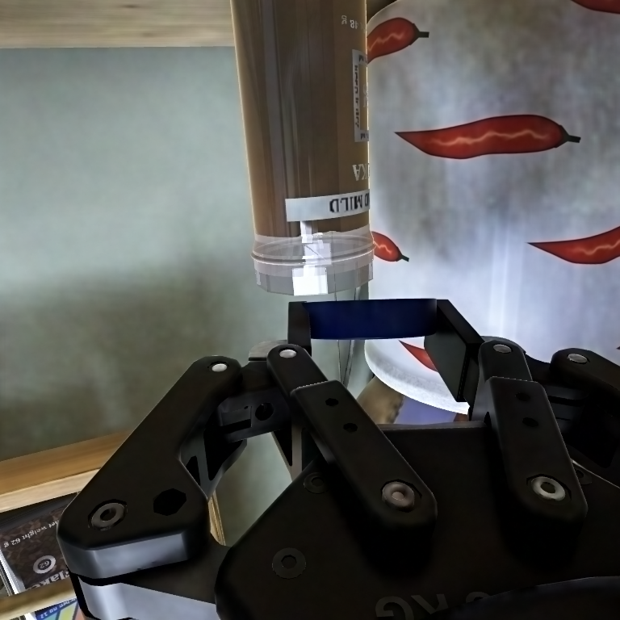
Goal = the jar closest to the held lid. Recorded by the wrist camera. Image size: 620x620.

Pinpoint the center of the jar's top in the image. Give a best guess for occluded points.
[315, 278]
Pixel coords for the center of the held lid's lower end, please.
[367, 300]
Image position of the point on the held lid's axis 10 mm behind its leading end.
[367, 327]
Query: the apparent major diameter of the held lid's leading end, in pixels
136
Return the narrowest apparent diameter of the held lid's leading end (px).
3
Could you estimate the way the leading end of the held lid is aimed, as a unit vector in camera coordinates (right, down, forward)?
[-0.03, -1.00, 0.00]
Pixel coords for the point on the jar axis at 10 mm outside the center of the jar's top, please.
[317, 302]
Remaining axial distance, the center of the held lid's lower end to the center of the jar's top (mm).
8.7 mm
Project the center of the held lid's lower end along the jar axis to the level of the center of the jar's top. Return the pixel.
[366, 278]
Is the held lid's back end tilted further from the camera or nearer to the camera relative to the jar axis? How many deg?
19° nearer
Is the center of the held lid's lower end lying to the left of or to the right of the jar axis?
Right
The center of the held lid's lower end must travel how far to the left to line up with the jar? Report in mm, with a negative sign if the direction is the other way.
19.1
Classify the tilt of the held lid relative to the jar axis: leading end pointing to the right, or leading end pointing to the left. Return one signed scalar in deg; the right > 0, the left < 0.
2
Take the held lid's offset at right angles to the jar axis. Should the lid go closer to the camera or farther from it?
Farther
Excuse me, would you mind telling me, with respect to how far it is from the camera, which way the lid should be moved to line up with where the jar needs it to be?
Farther from the camera
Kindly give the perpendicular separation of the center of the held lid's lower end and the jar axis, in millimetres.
19.7
